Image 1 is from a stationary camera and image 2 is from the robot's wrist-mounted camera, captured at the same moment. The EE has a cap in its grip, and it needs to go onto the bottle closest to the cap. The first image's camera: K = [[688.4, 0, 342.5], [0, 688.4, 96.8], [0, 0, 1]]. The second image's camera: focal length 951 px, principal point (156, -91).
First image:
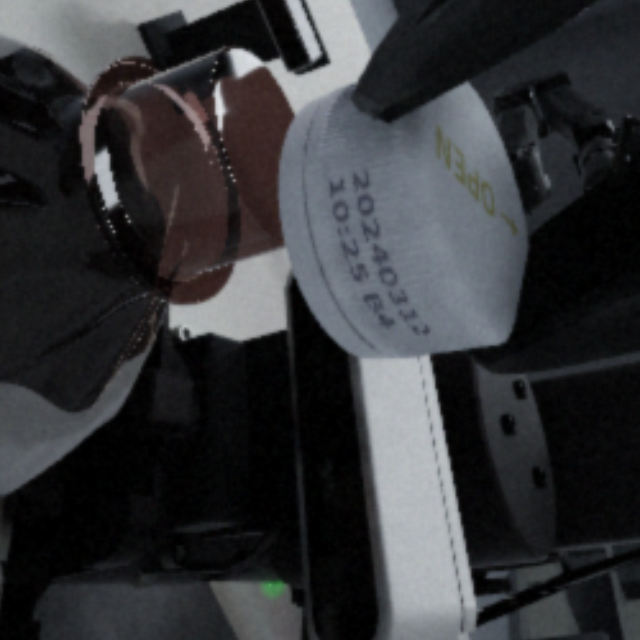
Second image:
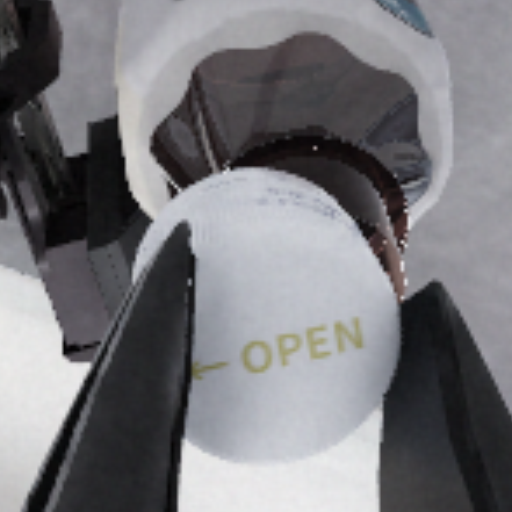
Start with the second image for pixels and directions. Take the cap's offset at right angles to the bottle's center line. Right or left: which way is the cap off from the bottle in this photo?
It's off to the left.
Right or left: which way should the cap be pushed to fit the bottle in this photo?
It should be pushed to the right.
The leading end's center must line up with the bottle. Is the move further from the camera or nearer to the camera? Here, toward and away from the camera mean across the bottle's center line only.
Further
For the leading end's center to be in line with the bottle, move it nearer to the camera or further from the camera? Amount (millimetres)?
Further, 8 mm
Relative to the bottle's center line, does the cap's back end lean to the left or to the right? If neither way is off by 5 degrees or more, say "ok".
Right
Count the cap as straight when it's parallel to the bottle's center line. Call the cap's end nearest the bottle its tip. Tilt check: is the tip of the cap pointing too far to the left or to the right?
left
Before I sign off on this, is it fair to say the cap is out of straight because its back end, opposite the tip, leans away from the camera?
No
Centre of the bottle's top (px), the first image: (269, 142)
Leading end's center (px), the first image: (357, 221)
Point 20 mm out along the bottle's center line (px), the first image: (429, 86)
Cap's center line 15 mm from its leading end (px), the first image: (478, 192)
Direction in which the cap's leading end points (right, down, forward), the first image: [-0.84, 0.29, 0.47]
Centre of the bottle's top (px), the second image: (316, 287)
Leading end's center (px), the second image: (249, 280)
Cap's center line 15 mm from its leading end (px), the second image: (274, 348)
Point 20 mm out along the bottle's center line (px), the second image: (339, 405)
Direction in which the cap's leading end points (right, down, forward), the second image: [-0.09, -0.12, 0.99]
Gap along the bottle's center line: 7 mm
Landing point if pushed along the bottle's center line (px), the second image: (245, 244)
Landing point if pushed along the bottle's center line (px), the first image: (303, 238)
